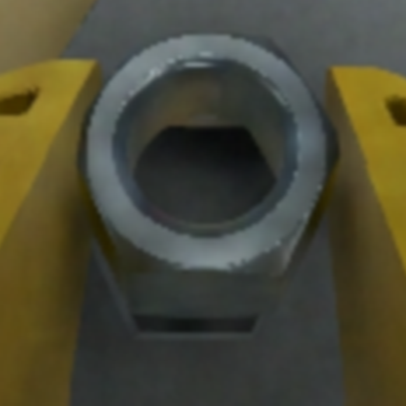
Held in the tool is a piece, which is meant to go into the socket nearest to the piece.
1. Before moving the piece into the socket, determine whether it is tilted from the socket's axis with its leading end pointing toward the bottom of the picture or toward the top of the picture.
Down
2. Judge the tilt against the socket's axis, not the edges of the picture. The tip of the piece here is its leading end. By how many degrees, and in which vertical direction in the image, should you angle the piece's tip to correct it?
20.3° up
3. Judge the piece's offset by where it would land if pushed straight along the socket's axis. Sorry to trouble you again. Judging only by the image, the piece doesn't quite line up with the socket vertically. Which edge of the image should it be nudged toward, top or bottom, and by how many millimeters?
Bottom, 2.2 mm
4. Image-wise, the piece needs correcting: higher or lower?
Lower
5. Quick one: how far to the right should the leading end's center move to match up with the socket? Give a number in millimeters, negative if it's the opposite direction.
-1.7
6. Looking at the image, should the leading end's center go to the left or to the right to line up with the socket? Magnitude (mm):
Left, 1.7 mm
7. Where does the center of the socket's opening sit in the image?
x=193, y=223
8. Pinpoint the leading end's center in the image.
x=204, y=193
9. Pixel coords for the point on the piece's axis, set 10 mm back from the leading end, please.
x=205, y=146
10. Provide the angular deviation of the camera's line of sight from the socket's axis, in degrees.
1.9°
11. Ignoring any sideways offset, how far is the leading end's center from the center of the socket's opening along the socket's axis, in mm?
Hard to tell when looking along the axis: about 20 to 33 mm. A side view would help.
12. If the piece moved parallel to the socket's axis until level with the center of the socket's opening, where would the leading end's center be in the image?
x=207, y=202
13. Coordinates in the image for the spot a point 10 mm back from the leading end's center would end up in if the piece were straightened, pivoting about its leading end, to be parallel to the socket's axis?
x=202, y=188
